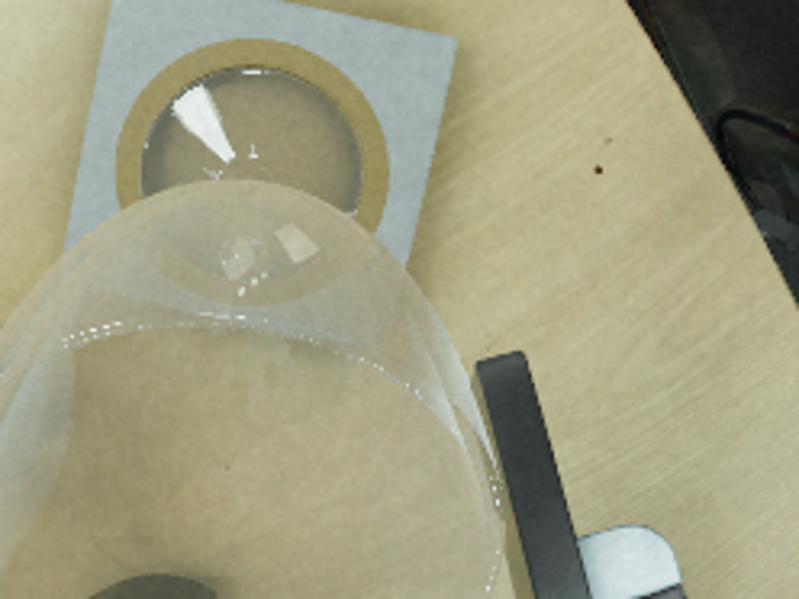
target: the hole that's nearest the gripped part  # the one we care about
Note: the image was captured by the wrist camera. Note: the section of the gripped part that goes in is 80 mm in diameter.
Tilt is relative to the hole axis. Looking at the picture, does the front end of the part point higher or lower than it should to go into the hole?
higher
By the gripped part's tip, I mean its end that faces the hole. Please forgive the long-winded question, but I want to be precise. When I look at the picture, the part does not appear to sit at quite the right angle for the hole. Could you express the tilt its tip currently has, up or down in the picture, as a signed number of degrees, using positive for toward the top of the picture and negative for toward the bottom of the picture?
+4°
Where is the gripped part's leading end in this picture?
[251, 178]
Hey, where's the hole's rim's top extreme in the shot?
[251, 65]
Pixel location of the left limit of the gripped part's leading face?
[139, 176]
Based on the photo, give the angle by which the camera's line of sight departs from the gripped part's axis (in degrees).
15
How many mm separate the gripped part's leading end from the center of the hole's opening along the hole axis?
Can't tell exactly when looking along the axis: roughly 0 to 22 mm. A side view would settle it.
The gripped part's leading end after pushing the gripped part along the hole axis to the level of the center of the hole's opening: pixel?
[251, 175]
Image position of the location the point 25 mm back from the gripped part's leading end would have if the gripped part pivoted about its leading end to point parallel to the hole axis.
[248, 192]
